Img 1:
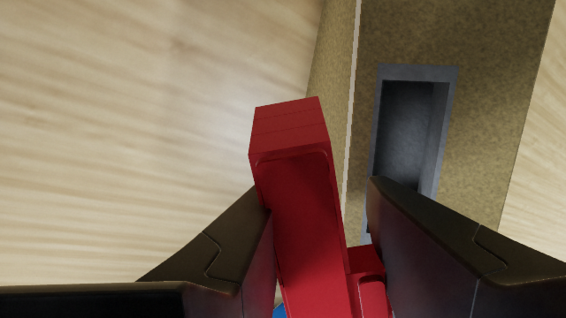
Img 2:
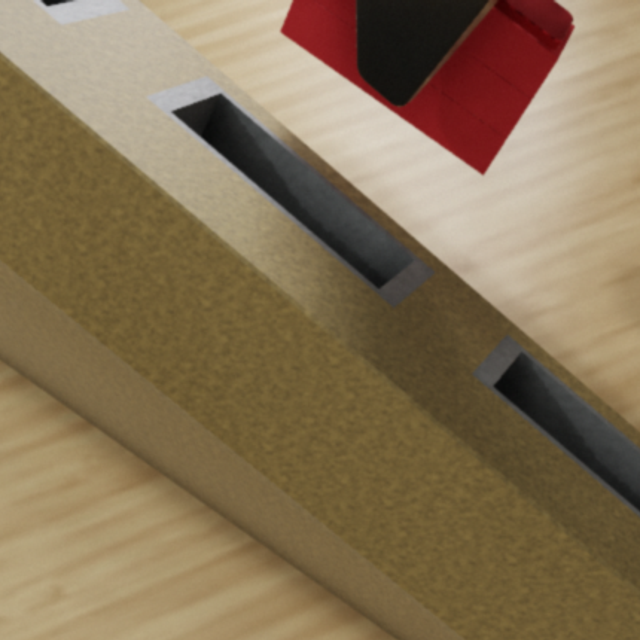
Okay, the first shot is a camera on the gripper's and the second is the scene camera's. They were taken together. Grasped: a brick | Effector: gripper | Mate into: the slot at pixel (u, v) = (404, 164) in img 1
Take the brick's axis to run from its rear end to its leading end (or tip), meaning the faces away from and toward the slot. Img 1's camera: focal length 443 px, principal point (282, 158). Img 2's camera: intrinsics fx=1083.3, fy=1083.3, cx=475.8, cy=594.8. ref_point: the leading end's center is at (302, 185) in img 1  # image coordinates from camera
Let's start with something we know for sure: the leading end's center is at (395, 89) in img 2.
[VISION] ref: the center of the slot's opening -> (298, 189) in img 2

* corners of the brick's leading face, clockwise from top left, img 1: (255, 106), (318, 95), (342, 251), (289, 260)
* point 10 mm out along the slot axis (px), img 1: (409, 179)
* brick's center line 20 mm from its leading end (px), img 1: (306, 226)
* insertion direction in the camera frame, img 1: [0.12, -0.41, 0.90]
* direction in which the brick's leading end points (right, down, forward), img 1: [-0.01, -0.42, 0.91]
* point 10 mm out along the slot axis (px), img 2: (321, 147)
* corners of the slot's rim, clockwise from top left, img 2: (170, 111), (221, 93), (415, 260), (378, 289)
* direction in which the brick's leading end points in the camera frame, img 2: [-0.49, 0.48, 0.73]
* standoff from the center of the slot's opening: 16.1 mm
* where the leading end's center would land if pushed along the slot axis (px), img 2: (359, 152)
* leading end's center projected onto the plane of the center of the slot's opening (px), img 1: (306, 160)
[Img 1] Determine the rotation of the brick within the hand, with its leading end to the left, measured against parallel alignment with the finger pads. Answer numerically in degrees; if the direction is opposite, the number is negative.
-1
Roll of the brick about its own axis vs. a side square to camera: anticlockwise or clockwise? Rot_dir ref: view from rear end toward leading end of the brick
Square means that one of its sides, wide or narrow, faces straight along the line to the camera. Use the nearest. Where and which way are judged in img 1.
anticlockwise
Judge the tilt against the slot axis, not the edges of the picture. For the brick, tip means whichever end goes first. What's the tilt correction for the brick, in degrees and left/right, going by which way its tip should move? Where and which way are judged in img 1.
7° right
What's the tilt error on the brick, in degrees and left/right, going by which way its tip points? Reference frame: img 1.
7° left
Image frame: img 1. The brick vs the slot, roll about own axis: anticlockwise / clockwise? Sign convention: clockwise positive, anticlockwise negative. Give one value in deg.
-11
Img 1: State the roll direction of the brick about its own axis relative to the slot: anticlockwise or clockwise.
anticlockwise
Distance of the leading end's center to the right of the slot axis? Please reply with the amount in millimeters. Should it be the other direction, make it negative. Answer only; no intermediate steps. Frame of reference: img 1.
-28.7
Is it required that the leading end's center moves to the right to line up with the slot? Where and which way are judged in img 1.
yes
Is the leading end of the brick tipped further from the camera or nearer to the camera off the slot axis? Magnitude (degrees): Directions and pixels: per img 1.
nearer, 1°
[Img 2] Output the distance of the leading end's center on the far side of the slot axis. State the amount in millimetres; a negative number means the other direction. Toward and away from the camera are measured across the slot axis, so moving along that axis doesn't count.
28.1
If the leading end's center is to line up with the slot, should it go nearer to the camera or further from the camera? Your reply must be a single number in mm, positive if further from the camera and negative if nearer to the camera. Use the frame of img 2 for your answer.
-28.1
